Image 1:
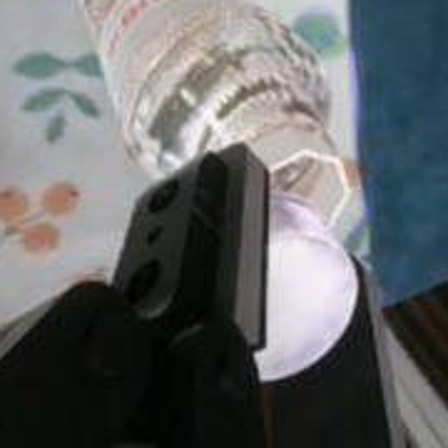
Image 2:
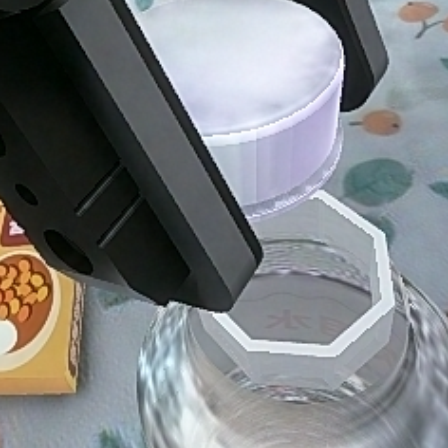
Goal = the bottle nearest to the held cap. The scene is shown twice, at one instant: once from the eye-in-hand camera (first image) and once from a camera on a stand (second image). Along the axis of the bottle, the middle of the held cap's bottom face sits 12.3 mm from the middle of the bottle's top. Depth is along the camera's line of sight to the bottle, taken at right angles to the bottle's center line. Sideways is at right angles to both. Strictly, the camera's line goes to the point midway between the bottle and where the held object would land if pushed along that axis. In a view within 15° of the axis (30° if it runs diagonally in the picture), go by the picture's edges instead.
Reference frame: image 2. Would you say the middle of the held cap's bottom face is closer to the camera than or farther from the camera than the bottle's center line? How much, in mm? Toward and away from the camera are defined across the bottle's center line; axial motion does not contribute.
farther, 13 mm
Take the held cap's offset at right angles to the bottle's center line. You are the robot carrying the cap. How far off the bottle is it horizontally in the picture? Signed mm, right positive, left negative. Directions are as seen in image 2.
-7 mm
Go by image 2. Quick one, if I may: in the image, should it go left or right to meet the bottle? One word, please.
right
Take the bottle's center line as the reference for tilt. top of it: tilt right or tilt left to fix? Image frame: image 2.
left
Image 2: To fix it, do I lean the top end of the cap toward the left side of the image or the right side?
Left side
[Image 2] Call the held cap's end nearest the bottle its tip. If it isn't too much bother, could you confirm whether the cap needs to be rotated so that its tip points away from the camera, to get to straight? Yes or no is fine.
Yes
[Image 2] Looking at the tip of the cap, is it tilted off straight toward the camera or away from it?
Toward
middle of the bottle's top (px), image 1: (299, 201)
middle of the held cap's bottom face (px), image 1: (256, 263)
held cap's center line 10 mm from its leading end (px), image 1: (273, 297)
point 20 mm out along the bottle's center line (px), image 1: (343, 261)
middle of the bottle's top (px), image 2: (287, 263)
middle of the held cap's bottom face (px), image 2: (214, 136)
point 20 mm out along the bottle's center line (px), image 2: (279, 168)
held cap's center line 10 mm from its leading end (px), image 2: (209, 77)
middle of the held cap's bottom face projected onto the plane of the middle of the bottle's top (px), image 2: (225, 191)
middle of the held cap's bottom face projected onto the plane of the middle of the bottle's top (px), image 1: (236, 225)
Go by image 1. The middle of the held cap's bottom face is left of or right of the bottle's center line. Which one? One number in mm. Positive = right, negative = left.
-14
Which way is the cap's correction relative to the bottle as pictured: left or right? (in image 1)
Right
